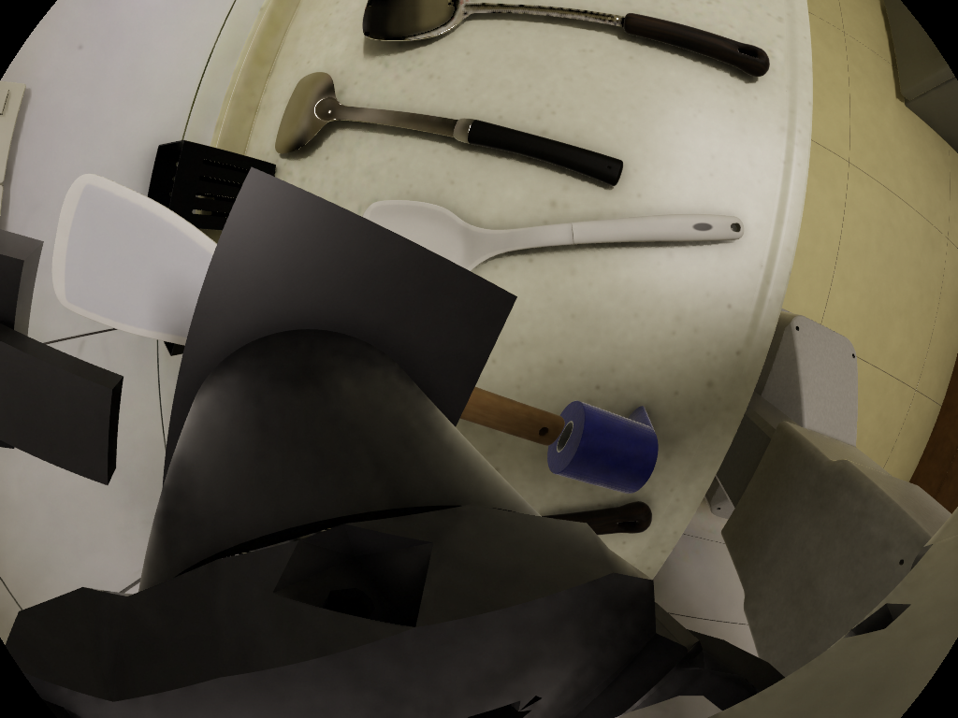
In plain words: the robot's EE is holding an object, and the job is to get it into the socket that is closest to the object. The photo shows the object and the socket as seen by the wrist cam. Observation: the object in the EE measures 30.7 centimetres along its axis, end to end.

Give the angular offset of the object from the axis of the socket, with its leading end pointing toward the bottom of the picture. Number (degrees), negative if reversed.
-1

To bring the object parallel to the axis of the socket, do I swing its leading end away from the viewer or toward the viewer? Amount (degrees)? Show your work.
If it were straight, the object would be seen about 68° from end-on
It's seen about 49° from end-on
Its tail end leans 68 - 49 = 19° toward the viewer, so its leading end points away from the viewer
Final answer: 19° toward

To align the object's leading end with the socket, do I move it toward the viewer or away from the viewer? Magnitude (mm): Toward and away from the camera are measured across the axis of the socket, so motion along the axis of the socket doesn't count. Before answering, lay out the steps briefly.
Leading end at (557, 432), socket at (564, 436)
Gap along the axis ≈ 13.2 mm
Pushed straight in, it lands at (576, 438)
Its miss has a component of 11.4 px toward the viewer
Scale that way ≈ 0.61 px/mm
Offset = 11.4 / 0.61 = 18.7 mm
Final answer: 18.7 mm away
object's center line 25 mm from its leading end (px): (527, 422)
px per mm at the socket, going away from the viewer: 0.6
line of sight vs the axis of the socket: 67°
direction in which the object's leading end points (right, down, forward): [0.83, 0.34, 0.44]
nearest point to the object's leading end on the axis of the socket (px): (547, 431)
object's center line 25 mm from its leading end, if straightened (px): (521, 420)
